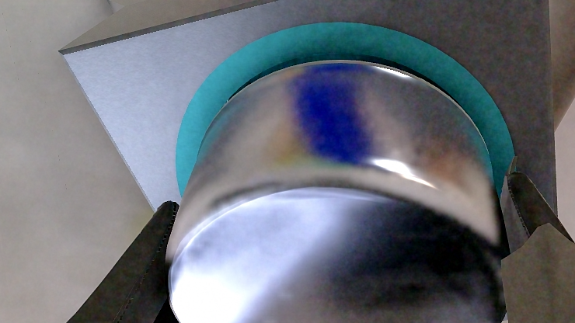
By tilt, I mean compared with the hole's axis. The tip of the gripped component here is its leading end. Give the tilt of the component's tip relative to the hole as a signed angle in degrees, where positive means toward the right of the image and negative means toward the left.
-3°
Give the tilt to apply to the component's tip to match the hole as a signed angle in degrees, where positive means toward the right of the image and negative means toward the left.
+3°
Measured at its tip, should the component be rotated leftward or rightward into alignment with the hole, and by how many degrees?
Rightward, 3°
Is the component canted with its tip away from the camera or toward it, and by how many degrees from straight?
Tip toward the camera, 5°
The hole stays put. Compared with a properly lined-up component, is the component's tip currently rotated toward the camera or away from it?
The tip is rotated 5° toward the camera.
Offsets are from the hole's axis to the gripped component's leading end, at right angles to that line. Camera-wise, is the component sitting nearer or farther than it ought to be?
nearer
